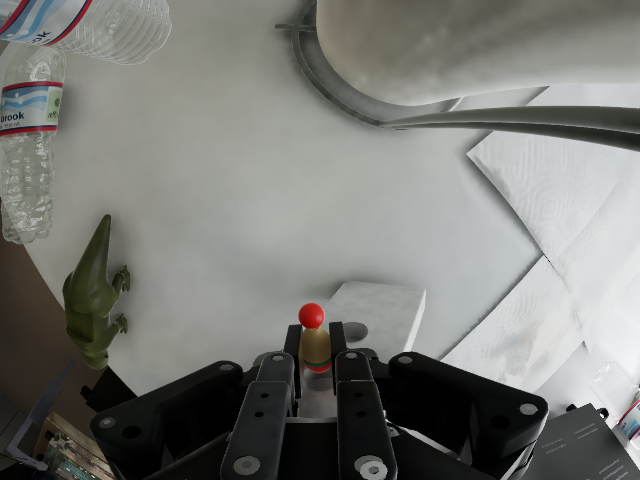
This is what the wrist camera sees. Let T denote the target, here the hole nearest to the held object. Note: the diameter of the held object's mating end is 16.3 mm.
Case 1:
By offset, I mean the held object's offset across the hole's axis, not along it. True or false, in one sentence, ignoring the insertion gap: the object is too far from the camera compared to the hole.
True, it is too far from the camera.

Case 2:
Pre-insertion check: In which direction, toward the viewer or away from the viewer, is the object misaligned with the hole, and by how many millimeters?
Away from the viewer, 3.5 mm

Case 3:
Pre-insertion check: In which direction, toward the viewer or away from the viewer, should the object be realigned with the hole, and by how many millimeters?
Toward the viewer, 3.5 mm

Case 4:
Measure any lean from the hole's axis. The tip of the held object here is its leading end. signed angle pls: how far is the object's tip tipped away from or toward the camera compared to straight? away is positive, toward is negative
+9°

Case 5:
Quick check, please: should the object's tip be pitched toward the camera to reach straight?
Yes
